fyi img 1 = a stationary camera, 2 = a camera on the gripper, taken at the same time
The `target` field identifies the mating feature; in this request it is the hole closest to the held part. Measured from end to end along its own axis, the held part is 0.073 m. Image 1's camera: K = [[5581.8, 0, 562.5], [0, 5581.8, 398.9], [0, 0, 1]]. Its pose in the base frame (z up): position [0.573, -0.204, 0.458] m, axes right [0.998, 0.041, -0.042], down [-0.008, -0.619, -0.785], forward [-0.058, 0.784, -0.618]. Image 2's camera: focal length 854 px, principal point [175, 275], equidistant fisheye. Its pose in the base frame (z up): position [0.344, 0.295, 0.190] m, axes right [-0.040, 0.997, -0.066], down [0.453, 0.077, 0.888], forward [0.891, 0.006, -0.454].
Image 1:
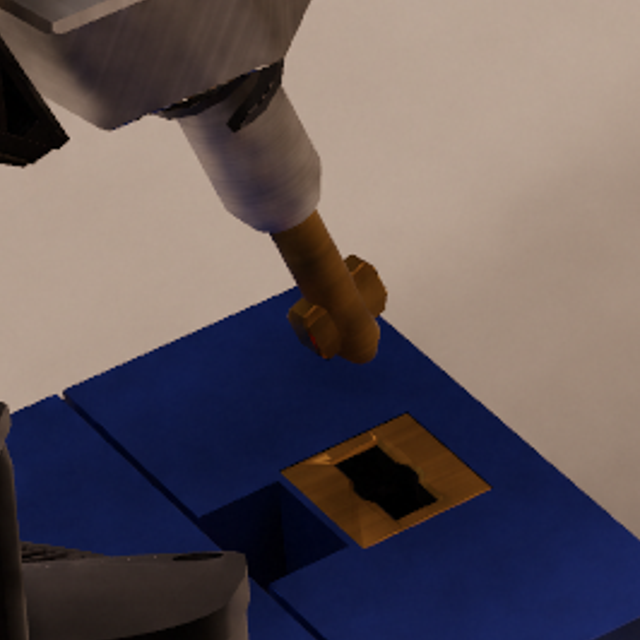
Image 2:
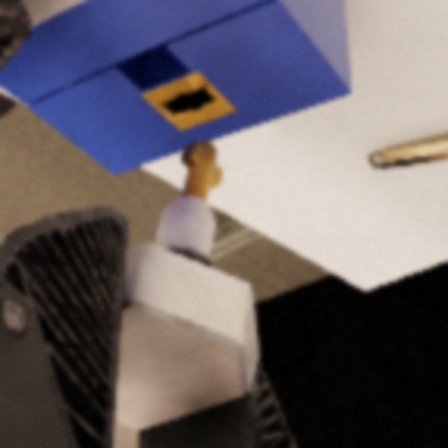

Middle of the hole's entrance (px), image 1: [385, 479]
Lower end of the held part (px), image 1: [365, 356]
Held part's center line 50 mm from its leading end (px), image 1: [199, 46]
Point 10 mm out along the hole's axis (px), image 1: [380, 411]
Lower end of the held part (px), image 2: [207, 144]
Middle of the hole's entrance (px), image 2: [189, 103]
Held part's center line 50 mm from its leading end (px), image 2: [171, 290]
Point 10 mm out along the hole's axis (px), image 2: [186, 134]
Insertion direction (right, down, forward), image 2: [0.07, -0.89, 0.45]
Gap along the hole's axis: 14 mm
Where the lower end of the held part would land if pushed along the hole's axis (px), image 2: [209, 100]
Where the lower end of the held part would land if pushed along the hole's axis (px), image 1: [372, 451]

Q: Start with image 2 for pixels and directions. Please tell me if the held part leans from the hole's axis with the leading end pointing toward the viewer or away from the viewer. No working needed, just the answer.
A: Away

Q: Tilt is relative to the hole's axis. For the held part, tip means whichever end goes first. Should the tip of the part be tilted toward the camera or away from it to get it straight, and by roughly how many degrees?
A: Toward the camera, 17°

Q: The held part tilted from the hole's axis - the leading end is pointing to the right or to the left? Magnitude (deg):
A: Right, 7°

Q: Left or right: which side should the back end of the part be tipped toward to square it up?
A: Right

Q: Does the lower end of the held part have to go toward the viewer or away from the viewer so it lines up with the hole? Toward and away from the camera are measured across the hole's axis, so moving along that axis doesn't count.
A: Away

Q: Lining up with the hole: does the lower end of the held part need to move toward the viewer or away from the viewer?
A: Away
